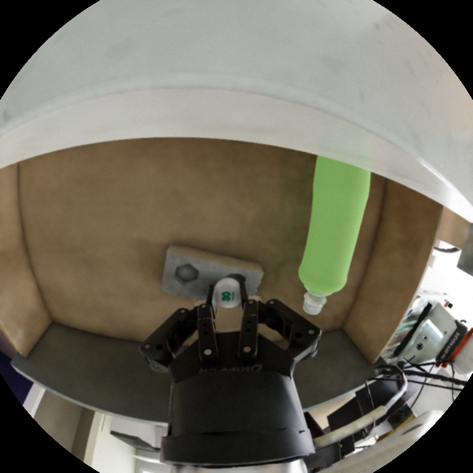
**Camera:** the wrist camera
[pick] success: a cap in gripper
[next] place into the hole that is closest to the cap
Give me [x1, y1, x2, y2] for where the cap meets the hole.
[170, 250, 270, 350]
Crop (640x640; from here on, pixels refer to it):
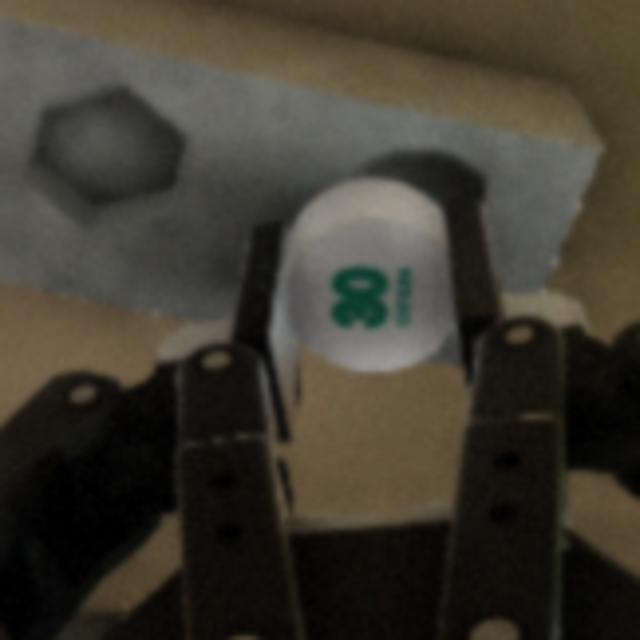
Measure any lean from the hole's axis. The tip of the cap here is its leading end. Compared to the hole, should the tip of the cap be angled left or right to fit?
Left.
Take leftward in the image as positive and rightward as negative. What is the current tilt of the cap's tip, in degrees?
-3.8°
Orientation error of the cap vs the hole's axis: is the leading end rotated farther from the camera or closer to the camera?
farther
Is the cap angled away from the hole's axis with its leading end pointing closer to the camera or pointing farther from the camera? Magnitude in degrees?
8.2° farther
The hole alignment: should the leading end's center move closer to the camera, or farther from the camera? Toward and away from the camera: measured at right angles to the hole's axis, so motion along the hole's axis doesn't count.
closer
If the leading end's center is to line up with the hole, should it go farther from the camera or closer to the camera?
closer
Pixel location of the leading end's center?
(372, 255)
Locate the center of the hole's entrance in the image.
(409, 224)
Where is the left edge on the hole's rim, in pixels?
(324, 242)
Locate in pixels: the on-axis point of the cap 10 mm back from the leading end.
(373, 282)
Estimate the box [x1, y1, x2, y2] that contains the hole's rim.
[323, 148, 495, 293]
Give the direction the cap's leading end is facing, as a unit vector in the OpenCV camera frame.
[-0.06, -0.18, 0.98]
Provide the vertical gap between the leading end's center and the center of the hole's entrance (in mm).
5
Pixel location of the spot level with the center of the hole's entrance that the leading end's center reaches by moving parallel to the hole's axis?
(369, 240)
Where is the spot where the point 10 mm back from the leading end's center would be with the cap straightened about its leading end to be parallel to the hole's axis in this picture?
(378, 288)
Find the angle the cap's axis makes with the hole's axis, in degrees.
9.1
